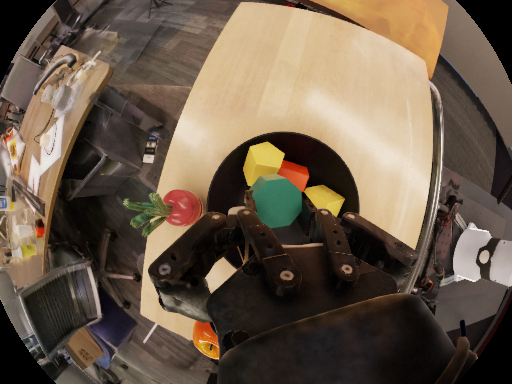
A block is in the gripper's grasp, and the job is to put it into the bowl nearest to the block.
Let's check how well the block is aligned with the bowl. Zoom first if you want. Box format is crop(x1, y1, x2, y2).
crop(150, 50, 460, 360)
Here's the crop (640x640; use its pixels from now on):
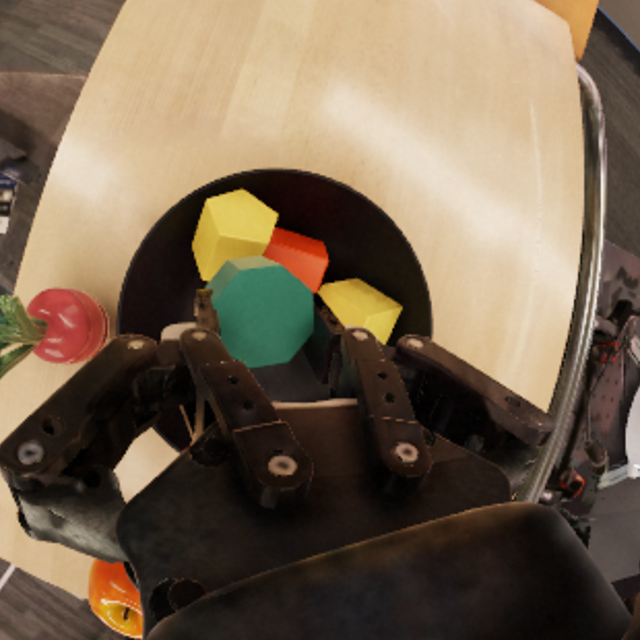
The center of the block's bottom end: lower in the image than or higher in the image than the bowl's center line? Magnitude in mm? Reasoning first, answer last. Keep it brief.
Leading end at (247, 298), bowl at (279, 330)
Gap along the axis ≈ 21.1 mm
Pushed straight in, it lands at (247, 298)
Its miss has a component of 31.7 px up in the image
Scale that way ≈ 1.98 px/mm
Offset = 31.7 / 1.98 = 16.0 mm
Answer: Higher, 16.0 mm
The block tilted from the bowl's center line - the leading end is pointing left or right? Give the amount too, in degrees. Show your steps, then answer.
Leading end at (247, 298)
30 mm back along its center line: (261, 313)
If it were straight, that would be at (247, 297)
The difference has a component of 14.5 px right
At about 2.64 px/mm, that's 14.5 / 2.64 = 5.5 mm
Its tail end leans asin(5.5 / 30) = 11° that way, so its leading end points left
Answer: Left, 11 deg
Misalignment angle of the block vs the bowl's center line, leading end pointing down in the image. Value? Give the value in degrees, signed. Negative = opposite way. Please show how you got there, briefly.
Leading end at (247, 298)
30 mm back along its center line: (261, 313)
If it were straight, that would be at (247, 297)
The difference has a component of 16.6 px down in the image
At about 2.65 px/mm, that's 16.6 / 2.65 = 6.3 mm
Its tail end leans asin(6.3 / 30) = 12° that way, so its leading end points up in the image
Answer: -12
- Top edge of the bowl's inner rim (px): (276, 171)
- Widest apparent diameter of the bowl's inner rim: 311 px
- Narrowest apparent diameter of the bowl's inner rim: 307 px
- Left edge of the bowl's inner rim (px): (119, 329)
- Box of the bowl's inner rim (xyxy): [119, 171, 429, 481]
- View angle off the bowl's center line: 6 deg
